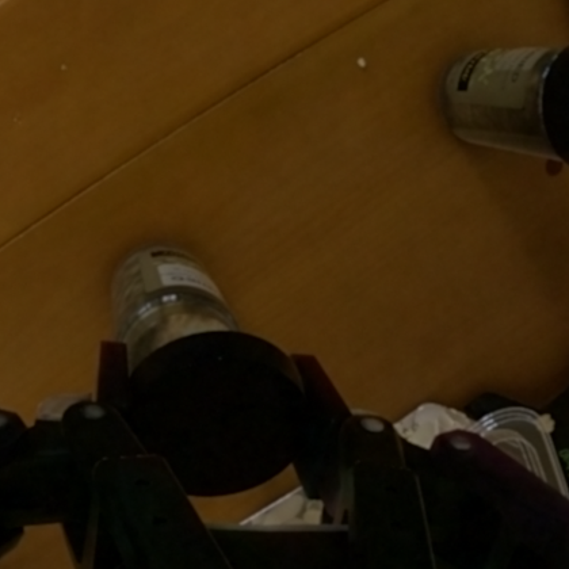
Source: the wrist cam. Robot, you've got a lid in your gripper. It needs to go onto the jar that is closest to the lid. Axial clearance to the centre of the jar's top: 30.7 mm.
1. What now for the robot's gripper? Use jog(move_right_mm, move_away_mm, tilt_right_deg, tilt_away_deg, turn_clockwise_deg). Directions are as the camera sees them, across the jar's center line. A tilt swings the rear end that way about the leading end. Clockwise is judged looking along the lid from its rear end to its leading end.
jog(-4.5, 4.2, 7, -13, 0)
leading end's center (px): (212, 404)
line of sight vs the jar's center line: 25°
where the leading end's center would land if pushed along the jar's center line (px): (195, 356)
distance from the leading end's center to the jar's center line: 6.1 mm
